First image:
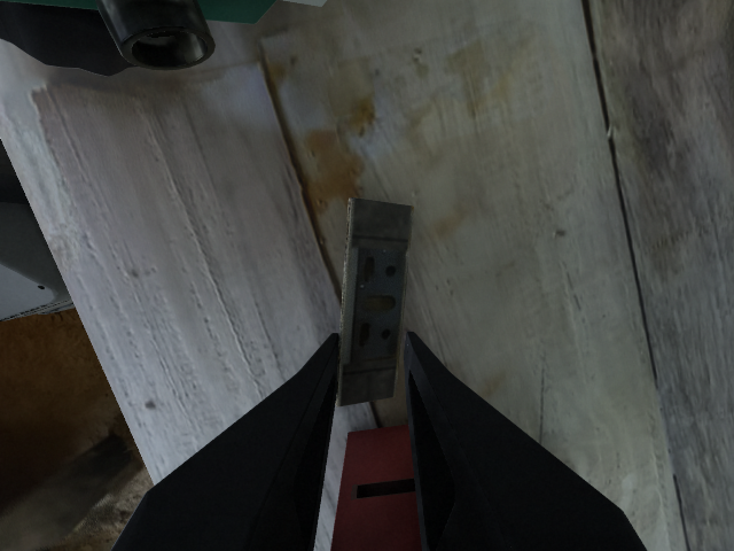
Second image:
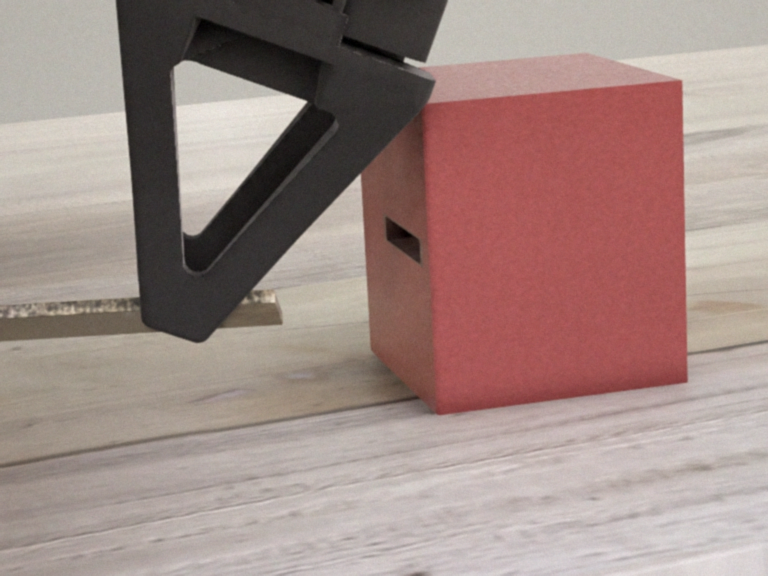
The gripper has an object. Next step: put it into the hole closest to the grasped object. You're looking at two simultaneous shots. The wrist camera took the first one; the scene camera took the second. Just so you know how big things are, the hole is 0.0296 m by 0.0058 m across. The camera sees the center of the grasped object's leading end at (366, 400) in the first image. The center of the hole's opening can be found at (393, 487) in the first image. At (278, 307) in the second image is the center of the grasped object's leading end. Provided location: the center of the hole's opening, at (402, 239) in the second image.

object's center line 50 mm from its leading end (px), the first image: (375, 283)
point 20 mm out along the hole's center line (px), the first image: (385, 441)
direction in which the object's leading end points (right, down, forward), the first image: [-0.08, 0.99, 0.13]
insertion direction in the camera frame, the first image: [0.17, 0.98, 0.12]
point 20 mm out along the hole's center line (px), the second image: (318, 248)
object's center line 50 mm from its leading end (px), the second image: (58, 320)
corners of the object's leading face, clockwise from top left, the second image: (274, 288), (282, 311), (283, 325), (275, 302)
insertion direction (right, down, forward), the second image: [0.96, -0.11, 0.24]
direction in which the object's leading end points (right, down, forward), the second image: [1.00, -0.06, 0.00]
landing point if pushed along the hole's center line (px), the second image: (411, 291)
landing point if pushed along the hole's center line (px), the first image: (378, 466)

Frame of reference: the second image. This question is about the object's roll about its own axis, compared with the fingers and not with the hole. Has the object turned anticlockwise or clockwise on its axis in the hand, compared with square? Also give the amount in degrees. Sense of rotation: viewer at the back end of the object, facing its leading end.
anticlockwise, 23.8°

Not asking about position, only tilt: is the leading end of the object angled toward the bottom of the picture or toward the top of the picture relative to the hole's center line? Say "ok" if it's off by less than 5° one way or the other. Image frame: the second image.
ok

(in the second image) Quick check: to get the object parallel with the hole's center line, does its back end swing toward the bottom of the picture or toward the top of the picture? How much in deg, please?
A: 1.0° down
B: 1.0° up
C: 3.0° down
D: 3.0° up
C

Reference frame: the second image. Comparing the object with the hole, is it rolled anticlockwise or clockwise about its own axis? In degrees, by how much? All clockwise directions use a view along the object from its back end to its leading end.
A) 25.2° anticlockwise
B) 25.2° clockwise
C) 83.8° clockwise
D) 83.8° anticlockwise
A

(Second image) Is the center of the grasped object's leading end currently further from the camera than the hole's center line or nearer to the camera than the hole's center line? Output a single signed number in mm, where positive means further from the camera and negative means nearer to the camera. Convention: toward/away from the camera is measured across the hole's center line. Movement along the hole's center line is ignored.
-3

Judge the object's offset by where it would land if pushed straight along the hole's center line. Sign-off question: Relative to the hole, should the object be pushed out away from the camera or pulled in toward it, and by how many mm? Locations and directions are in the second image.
Out away from the camera, 3 mm

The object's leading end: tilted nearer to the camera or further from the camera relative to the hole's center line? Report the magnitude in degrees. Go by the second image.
nearer, 14.0°

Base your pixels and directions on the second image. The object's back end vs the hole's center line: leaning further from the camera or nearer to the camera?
further

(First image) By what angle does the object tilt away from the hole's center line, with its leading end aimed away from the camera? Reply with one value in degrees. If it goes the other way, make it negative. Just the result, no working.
1.5

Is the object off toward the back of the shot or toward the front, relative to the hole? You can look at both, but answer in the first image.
Toward the back

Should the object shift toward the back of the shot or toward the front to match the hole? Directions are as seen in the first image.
Toward the front

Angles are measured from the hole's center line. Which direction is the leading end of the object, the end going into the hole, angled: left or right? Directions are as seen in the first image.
left

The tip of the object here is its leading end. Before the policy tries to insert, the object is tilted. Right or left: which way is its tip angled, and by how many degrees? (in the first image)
Left, 14.2 degrees
